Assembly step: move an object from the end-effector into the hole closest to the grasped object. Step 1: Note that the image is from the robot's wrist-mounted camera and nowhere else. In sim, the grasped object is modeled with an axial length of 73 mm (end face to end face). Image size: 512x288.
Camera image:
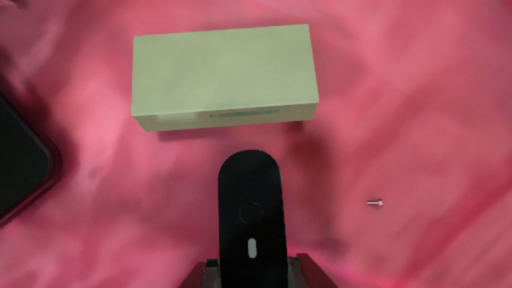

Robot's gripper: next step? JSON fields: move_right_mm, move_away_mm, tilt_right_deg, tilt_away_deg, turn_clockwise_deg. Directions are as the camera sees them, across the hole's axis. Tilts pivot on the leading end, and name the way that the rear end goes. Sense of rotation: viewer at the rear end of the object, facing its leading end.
{"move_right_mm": -0.1, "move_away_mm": -5.0, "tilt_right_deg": 1, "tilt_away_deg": 2, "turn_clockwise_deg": 0}
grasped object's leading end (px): [247, 150]
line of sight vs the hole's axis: 67°
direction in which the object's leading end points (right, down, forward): [-0.06, -0.93, 0.35]
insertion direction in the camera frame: [-0.08, -0.94, 0.32]
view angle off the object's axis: 70°
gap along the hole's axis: 9 mm
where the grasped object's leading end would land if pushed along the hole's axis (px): [245, 120]
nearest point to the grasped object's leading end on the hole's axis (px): [246, 144]
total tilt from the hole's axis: 2°
